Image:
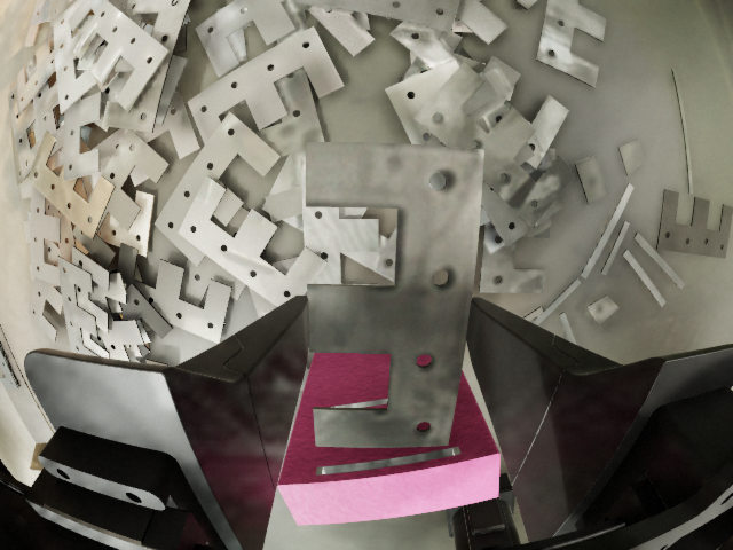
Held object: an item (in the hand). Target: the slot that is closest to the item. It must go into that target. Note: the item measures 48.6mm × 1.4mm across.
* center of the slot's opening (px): x=387, y=463
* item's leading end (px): x=382, y=446
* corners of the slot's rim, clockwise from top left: x=322, y=466, x=452, y=447, x=454, y=455, x=321, y=474
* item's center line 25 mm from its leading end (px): x=385, y=392
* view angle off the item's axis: 46°
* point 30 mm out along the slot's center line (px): x=373, y=402
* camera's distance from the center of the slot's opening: 14.6 cm
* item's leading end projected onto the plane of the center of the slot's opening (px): x=387, y=465
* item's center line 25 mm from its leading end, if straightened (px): x=369, y=392
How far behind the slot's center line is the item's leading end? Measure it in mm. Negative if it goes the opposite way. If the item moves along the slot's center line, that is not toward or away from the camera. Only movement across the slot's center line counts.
-1.5
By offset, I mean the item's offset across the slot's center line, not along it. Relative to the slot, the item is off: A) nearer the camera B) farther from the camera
A
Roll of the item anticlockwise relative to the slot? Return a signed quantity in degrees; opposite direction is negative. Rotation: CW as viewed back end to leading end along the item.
1
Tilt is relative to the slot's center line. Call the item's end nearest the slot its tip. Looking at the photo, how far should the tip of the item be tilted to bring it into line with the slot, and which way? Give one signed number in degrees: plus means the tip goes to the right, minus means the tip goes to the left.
12°
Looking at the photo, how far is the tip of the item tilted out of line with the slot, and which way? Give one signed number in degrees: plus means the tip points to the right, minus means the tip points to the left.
-12°
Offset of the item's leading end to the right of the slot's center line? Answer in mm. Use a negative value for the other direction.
-0.4
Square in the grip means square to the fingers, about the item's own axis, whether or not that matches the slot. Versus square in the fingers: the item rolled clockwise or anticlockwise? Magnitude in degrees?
clockwise, 1°
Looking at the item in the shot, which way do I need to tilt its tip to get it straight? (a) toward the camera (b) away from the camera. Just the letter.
a
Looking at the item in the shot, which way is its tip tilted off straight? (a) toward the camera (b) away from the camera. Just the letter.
b
